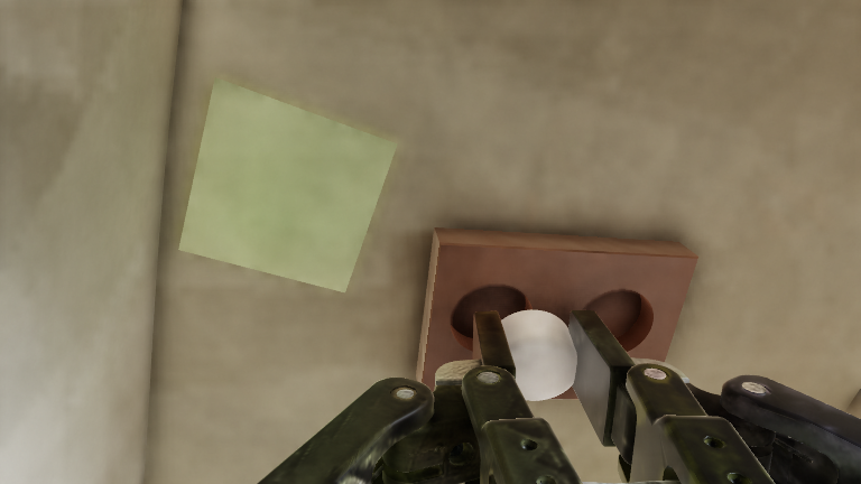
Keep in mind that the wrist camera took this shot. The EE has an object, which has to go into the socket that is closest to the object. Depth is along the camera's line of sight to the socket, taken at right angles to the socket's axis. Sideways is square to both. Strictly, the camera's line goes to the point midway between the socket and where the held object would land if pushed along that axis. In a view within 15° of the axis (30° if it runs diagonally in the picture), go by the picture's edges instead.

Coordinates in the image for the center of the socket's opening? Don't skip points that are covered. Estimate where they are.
[492, 319]
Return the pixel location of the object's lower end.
[529, 341]
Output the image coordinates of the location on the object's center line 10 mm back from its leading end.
[535, 362]
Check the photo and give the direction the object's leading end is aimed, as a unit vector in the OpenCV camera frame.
[0.01, -0.45, 0.89]
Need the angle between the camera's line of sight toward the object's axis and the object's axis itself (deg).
37.6
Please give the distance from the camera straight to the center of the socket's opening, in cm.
17.8 cm
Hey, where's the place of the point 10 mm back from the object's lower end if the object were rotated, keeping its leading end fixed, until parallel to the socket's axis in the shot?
[539, 361]
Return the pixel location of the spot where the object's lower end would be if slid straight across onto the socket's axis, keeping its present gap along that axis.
[497, 332]
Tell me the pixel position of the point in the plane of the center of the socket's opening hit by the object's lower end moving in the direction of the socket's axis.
[523, 329]
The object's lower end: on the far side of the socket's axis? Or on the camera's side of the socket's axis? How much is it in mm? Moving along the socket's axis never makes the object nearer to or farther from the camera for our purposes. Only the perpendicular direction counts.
8.2 mm to the far side
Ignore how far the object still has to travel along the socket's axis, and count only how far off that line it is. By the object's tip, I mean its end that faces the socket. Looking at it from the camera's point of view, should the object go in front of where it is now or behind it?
front
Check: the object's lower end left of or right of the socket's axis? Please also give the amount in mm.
7.6 mm right
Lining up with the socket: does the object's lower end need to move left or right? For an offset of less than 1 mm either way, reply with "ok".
left
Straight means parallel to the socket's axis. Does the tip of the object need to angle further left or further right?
Further left
